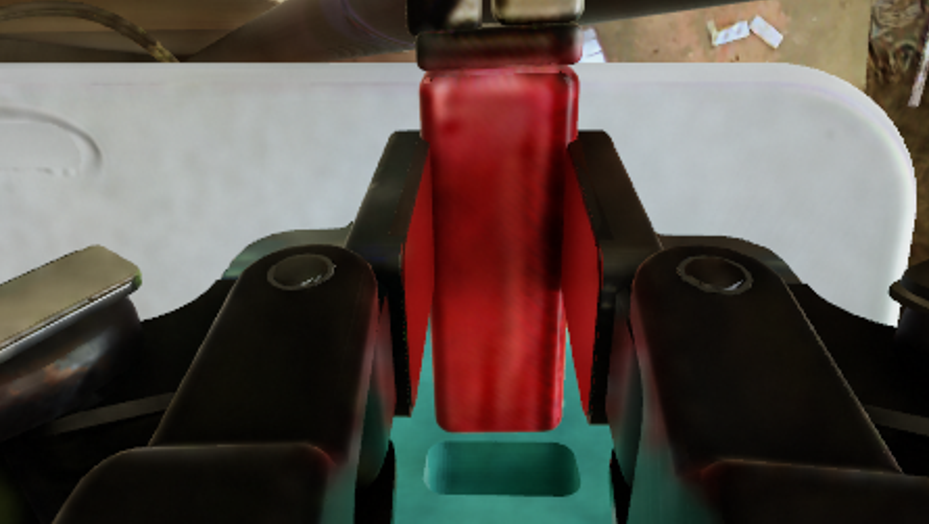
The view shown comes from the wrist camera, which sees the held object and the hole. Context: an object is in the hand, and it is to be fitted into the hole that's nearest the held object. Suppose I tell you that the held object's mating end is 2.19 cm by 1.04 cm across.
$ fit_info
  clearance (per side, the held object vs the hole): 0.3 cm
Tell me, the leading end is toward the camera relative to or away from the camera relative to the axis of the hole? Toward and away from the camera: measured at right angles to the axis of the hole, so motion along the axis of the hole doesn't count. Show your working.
Leading end at [497, 420], hole at [500, 466]
Gap along the axis ≈ 10.7 mm
Pushed straight in, it lands at [499, 475]
Its miss has a component of 8.5 px toward the camera
Scale that way ≈ 3.37 px/mm
Offset = 8.5 / 3.37 = 2.5 mm
Answer: Toward
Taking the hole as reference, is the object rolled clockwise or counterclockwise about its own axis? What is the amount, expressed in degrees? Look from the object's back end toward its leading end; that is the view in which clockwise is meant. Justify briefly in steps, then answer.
Across its leading end, its midline runs from [438, 421] to [557, 419]
Matched to the hole, that would run from [438, 420] to [557, 421]
So it's rolled about 2° counterclockwise
Answer: Counterclockwise, 2 degrees
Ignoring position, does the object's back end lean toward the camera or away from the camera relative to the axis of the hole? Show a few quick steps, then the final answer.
If it were straight, the object would be seen about 60° from end-on
It's seen about 51° from end-on
Its back end leans 60 - 51 = 9° toward the camera, so its leading end points away from the camera
Answer: Toward
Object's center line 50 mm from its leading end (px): [489, 139]
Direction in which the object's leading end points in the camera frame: [0.05, 0.93, 0.36]
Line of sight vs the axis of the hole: 56 degrees
